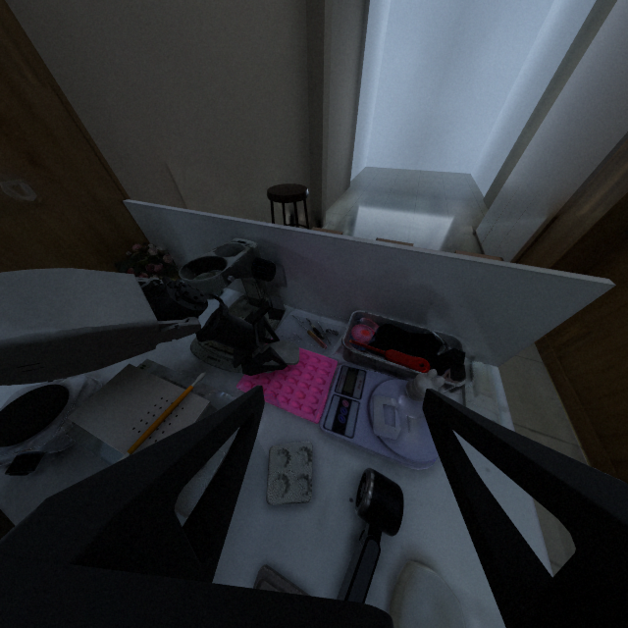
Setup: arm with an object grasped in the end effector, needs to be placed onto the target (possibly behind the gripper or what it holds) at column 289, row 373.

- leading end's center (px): (279,356)
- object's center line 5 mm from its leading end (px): (279,355)
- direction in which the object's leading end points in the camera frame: [0.07, 0.77, 0.63]
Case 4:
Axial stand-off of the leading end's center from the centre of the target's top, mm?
Can't tell exactly at this size: roughly 1 to 48 mm. A closer look would settle it.
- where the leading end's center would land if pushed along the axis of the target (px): (281,362)
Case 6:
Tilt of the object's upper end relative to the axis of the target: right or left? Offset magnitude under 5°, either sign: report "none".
none
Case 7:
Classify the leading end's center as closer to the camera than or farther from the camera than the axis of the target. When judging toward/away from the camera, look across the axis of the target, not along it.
farther
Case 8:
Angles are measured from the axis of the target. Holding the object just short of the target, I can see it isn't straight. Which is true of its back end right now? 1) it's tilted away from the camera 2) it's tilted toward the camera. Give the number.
1
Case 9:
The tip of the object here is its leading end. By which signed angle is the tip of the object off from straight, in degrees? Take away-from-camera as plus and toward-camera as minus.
-9°
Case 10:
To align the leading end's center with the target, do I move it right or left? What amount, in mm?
Unclear from this view: somewhere between 5 mm right and 15 mm right. A closer look or another angle would help.
